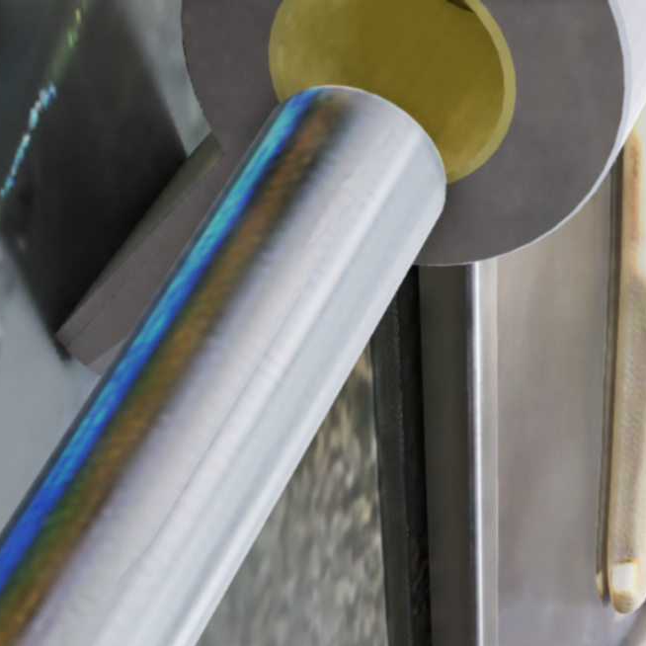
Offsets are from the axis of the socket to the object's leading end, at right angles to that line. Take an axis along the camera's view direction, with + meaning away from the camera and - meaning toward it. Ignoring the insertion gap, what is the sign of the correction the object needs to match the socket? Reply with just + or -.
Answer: -

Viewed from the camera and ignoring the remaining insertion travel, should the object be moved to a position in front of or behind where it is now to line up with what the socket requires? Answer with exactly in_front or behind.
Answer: in_front

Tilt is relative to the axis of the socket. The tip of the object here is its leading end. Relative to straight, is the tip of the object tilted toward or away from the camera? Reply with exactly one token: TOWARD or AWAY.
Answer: TOWARD

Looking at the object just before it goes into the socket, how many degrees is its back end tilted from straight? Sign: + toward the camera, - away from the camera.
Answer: -6°

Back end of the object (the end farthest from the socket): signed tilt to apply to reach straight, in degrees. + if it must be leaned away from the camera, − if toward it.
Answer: -6°

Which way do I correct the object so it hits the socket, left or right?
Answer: left

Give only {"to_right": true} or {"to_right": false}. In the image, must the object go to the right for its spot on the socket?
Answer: {"to_right": false}
